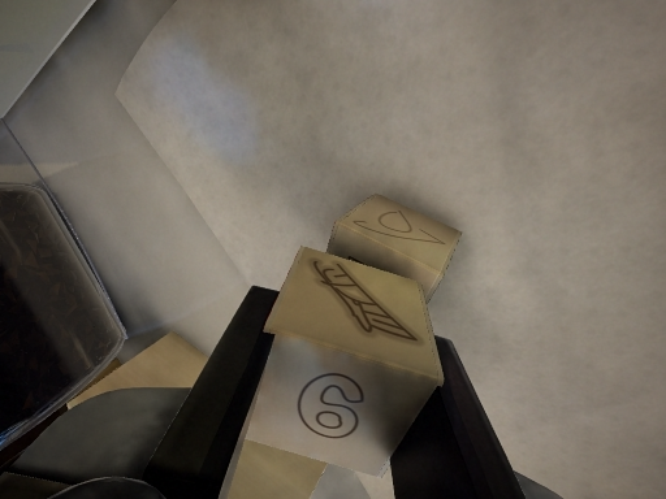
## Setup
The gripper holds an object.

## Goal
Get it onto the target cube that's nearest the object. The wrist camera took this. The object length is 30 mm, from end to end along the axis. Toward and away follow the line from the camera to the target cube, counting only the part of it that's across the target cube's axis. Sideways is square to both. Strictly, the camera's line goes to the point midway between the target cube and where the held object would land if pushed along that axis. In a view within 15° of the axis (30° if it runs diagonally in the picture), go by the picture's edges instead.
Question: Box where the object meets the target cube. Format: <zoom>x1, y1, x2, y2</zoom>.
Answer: <zoom>140, 119, 520, 499</zoom>
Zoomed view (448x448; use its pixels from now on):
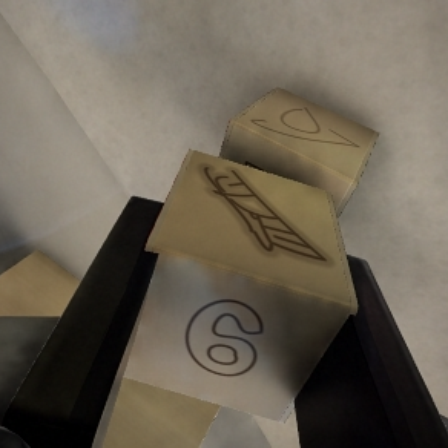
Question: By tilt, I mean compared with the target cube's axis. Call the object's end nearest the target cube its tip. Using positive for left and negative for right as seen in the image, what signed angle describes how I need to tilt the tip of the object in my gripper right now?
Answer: -18.7°
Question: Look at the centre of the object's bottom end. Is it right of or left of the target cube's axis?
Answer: left
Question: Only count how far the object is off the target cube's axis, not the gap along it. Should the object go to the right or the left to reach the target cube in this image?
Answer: The right
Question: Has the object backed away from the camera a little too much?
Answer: Yes
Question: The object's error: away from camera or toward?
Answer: Away from the camera.
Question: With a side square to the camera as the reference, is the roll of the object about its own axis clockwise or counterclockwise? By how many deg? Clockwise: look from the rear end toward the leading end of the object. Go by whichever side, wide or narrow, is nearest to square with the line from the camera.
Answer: 10.8 degrees clockwise
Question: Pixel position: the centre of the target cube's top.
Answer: (268, 202)
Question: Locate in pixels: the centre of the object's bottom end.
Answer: (239, 225)
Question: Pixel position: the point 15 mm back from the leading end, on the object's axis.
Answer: (232, 275)
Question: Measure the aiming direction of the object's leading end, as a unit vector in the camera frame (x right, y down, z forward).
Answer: [0.11, -0.45, 0.89]
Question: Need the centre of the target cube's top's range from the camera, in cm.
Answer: 8.8 cm
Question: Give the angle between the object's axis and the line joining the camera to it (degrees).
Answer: 37.4
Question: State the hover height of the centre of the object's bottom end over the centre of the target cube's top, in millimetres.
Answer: 8
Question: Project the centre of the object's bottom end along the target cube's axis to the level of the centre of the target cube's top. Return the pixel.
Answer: (253, 207)
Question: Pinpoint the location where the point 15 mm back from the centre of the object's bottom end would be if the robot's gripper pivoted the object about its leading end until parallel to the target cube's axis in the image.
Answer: (203, 268)
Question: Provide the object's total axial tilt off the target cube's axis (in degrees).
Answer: 21.3
